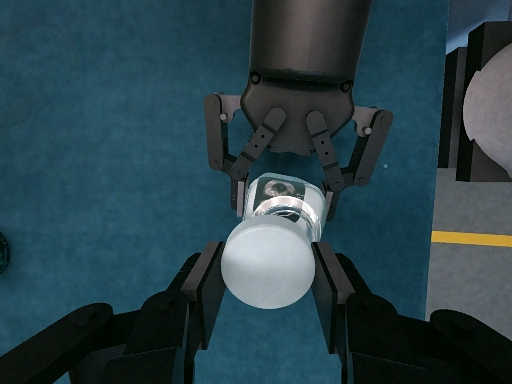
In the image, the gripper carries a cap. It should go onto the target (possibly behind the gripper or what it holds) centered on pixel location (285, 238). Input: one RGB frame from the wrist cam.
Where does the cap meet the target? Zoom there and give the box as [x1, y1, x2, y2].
[160, 170, 330, 340]
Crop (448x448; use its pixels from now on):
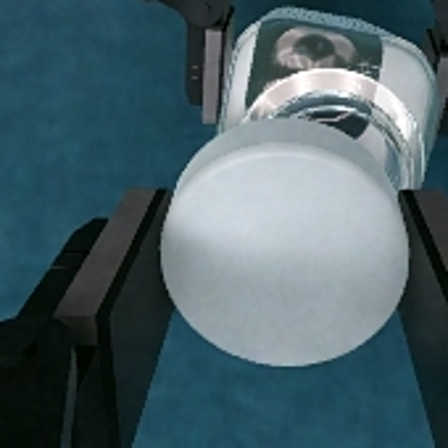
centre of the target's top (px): (330, 180)
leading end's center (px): (284, 225)
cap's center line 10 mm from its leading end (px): (283, 257)
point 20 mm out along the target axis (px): (336, 213)
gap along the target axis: 26 mm
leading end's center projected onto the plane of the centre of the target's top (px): (286, 180)
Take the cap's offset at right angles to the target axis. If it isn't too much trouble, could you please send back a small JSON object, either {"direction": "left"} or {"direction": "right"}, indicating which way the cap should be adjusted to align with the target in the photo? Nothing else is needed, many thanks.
{"direction": "right"}
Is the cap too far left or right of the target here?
left
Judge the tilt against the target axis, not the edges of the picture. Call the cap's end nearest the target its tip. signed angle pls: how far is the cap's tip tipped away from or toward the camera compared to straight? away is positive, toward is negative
-9°
